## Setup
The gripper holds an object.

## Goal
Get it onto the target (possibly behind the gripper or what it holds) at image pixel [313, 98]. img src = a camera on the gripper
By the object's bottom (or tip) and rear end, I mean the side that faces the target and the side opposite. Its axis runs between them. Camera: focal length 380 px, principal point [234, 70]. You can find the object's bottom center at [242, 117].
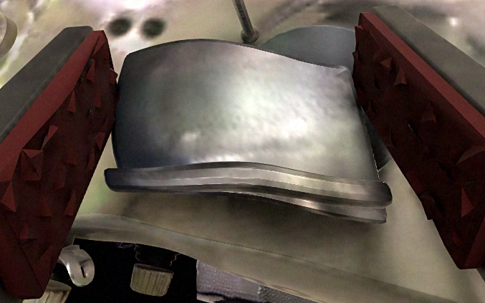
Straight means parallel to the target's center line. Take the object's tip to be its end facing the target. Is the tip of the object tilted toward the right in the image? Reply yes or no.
no
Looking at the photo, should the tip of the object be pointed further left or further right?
It should be pointed further right.
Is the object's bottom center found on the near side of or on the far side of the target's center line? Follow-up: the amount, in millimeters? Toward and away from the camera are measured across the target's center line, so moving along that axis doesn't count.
Near side, 3 mm
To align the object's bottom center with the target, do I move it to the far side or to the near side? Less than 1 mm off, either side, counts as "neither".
Far side
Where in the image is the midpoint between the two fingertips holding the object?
[234, 61]
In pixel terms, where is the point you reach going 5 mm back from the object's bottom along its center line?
[242, 107]
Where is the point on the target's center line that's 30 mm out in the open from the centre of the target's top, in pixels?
[304, 35]
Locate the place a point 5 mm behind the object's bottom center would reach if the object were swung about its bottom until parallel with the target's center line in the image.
[236, 109]
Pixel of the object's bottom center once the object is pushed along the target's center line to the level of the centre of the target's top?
[256, 135]
